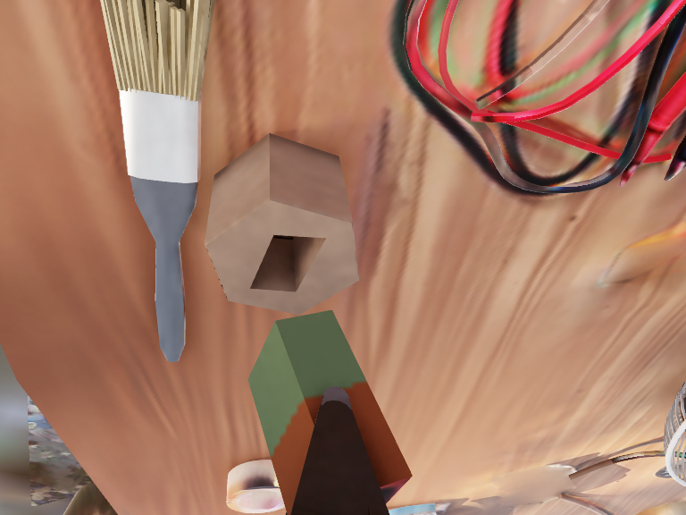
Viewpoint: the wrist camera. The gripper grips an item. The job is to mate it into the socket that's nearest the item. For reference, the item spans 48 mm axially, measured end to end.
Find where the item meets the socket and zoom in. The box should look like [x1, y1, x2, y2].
[150, 170, 440, 460]
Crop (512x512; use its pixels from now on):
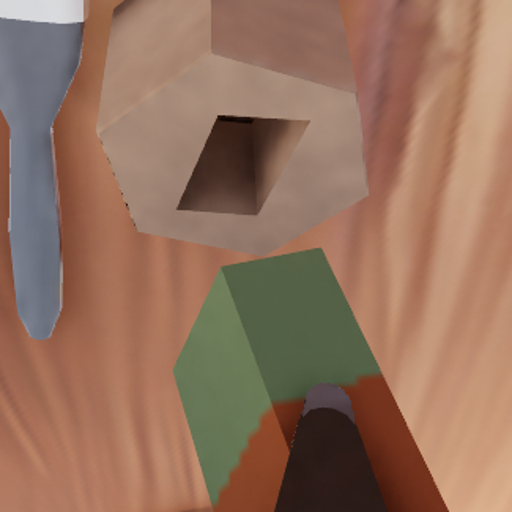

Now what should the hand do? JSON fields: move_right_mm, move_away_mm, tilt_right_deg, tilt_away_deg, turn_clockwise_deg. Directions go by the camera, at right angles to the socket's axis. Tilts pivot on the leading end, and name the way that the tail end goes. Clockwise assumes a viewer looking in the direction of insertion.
{"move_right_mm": 0.4, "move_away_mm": 1.9, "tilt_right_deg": -15, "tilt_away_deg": -2, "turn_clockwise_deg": 0}

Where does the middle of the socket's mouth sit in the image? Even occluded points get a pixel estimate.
[240, 166]

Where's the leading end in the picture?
[244, 310]

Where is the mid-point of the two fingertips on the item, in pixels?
[308, 441]

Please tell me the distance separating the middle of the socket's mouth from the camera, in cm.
16.3 cm

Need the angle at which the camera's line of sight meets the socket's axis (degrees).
44°

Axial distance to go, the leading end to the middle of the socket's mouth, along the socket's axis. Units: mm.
35.3 mm

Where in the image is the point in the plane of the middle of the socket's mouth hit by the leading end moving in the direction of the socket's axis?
[238, 159]
